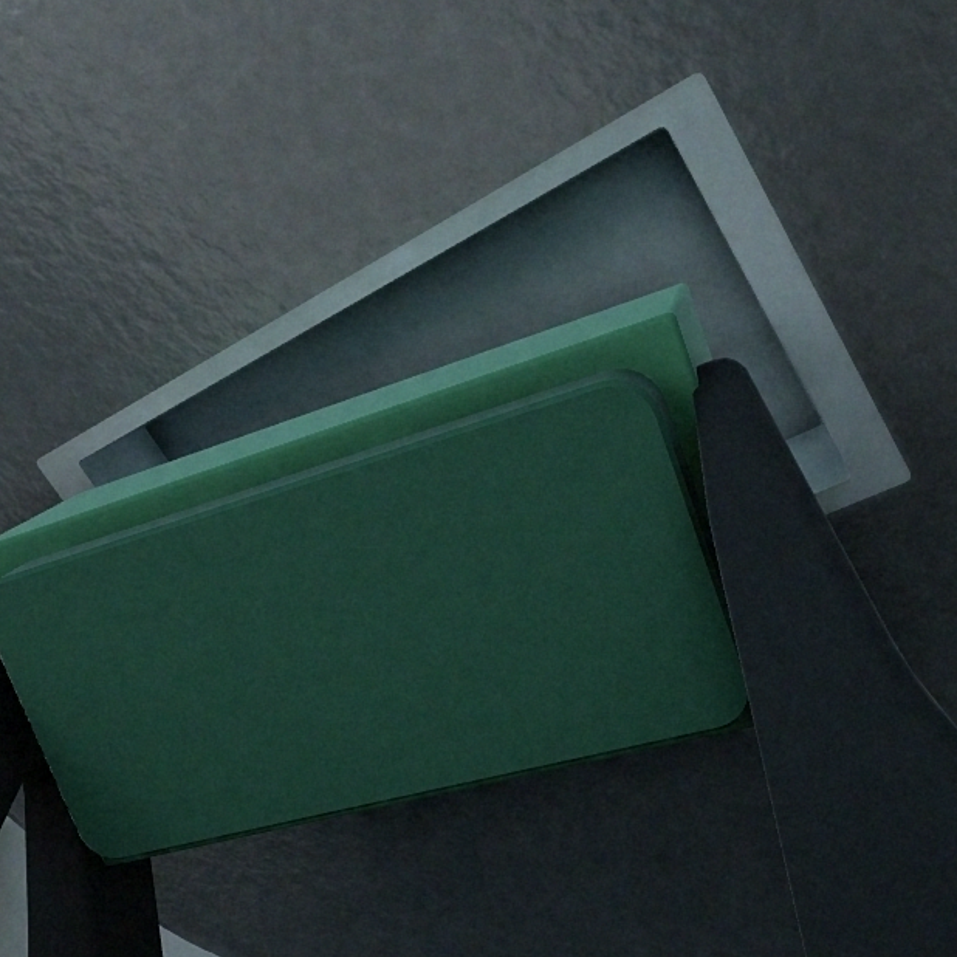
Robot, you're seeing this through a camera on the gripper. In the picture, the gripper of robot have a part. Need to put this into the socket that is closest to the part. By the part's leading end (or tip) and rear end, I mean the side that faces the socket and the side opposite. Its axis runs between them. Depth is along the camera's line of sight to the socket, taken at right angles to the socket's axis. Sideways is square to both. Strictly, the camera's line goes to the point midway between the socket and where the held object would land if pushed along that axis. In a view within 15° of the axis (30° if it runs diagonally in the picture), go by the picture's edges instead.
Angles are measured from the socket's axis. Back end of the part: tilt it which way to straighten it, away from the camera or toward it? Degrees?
Away from the camera, 8°

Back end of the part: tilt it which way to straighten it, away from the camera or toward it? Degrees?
Away from the camera, 8°

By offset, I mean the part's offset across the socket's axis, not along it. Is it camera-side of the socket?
No.

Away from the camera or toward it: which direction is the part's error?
Away from the camera.

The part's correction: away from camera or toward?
Toward the camera.

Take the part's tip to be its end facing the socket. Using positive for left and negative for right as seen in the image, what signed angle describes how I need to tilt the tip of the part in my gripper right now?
6°

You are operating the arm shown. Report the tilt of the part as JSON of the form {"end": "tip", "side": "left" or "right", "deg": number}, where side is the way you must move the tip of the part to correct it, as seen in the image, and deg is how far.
{"end": "tip", "side": "left", "deg": 6}

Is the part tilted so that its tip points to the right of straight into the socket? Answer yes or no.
yes

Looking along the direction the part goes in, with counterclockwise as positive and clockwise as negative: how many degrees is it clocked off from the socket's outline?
-9°
